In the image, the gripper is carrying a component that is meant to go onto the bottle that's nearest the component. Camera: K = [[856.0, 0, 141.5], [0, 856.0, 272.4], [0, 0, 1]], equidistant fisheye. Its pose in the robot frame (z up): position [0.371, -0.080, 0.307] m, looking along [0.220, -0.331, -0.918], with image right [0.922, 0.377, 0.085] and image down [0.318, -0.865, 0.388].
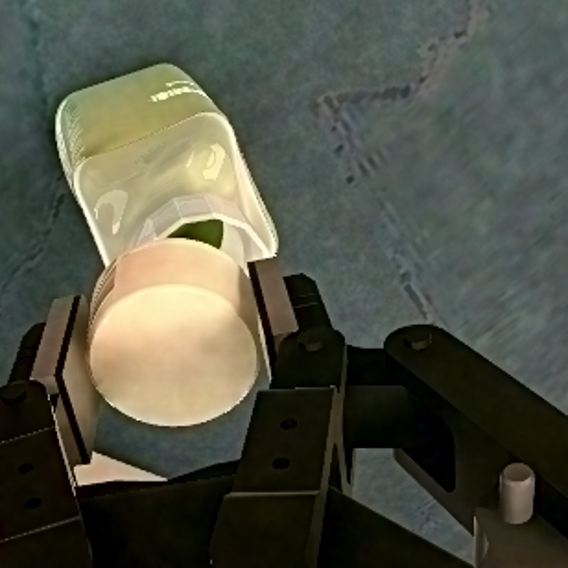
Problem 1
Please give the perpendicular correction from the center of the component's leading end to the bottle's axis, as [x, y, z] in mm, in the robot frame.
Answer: [7.8, 6.3, 0.0]
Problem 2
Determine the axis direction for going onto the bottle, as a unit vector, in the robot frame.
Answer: [0.00, 0.00, -1.00]
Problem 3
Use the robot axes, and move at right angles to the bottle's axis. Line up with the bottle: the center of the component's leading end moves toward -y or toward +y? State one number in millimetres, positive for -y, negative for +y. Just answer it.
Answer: -6
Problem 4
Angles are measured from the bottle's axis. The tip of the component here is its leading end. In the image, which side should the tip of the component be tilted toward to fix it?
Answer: Left
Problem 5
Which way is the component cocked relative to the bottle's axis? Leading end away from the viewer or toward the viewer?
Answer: Toward
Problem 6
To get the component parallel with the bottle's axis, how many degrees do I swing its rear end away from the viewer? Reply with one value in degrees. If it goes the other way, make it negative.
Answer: -4
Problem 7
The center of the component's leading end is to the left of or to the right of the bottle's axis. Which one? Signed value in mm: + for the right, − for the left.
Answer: -10
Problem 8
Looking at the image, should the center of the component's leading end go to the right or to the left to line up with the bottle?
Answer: Right
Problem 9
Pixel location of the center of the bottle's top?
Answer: (206, 276)
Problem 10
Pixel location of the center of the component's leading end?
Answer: (174, 311)
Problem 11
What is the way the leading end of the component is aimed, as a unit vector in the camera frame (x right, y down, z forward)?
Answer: [0.04, -0.49, 0.87]
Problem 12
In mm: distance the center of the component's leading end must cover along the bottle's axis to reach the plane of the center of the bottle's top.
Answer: 14 mm
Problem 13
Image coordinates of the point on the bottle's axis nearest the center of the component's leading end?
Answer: (215, 299)
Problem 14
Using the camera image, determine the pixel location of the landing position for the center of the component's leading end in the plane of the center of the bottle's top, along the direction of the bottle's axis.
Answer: (167, 288)
